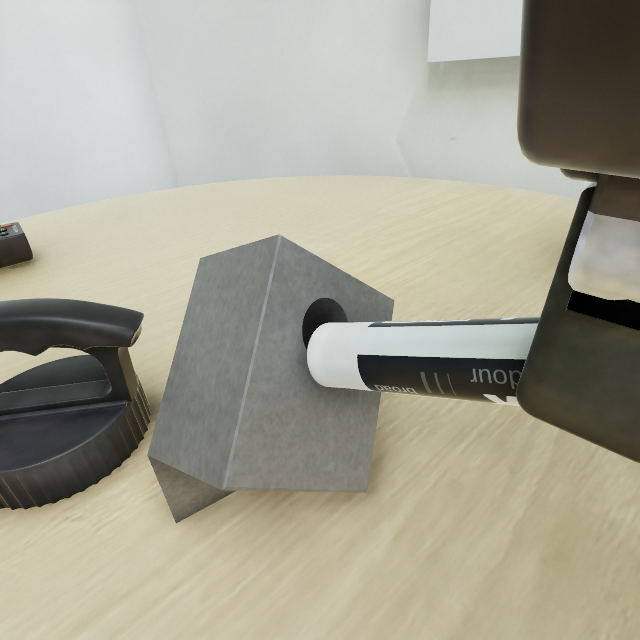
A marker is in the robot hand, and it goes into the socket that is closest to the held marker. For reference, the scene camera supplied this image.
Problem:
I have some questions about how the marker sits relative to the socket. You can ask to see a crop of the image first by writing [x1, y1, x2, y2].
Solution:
[250, 200, 590, 540]
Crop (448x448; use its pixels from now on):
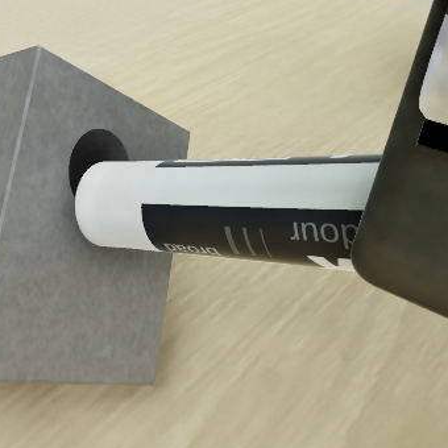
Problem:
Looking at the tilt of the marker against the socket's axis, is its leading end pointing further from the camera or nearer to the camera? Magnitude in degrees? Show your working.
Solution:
Leading end at (104, 203)
30 mm back along its center line: (225, 207)
If it were straight, that would be at (226, 206)
The difference has a component of 0.1 px nearer to the camera
At about 3.02 px/mm, that's 0.1 / 3.02 = 0.0 mm
Its tail end leans asin(0.0 / 30) = 0° that way
Final answer: 0°
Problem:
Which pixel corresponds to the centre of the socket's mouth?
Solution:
(101, 172)
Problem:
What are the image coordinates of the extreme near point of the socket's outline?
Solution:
(68, 171)
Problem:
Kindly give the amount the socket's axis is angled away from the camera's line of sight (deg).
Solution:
46°
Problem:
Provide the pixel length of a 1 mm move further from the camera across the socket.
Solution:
3.2
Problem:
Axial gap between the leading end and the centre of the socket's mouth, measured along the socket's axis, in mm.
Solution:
1.1 mm
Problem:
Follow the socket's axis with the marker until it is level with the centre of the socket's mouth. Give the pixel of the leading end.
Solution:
(100, 203)
